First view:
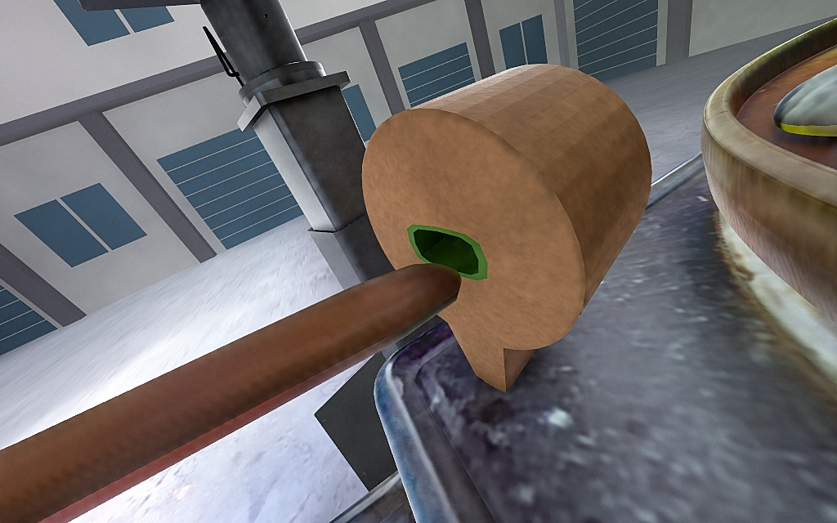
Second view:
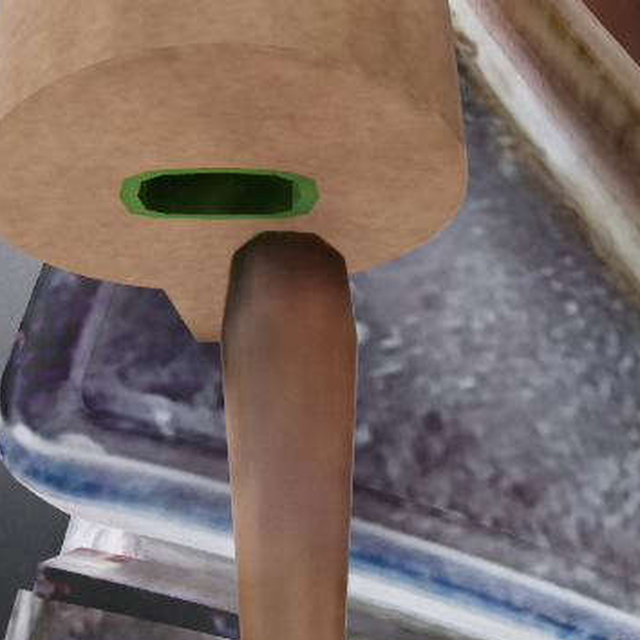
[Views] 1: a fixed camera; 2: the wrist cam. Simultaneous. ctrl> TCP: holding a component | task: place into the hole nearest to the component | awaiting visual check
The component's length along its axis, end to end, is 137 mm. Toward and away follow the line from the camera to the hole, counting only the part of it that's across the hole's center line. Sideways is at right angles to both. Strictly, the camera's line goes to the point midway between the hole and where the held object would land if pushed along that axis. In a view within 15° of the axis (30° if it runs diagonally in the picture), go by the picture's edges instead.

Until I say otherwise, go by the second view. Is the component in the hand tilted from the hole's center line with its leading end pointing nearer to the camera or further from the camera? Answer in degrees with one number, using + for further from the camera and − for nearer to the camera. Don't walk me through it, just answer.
14
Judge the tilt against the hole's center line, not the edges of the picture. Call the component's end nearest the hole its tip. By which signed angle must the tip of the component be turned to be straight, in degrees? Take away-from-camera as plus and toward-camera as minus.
-14°
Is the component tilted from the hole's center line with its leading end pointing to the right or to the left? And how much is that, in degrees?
0°
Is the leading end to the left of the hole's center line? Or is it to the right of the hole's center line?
Right
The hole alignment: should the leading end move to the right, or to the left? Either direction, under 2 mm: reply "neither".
Left
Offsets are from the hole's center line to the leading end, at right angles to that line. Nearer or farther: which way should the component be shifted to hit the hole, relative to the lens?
Farther
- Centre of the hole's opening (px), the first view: (443, 251)
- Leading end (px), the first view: (447, 272)
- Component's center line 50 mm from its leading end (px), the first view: (218, 389)
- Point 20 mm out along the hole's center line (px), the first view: (395, 290)
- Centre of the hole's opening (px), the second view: (219, 194)
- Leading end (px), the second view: (288, 237)
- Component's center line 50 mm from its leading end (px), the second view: (292, 502)
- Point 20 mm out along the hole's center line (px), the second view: (218, 296)
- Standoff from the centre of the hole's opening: 9 mm
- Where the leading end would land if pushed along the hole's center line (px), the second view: (287, 190)
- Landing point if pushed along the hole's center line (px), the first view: (470, 253)
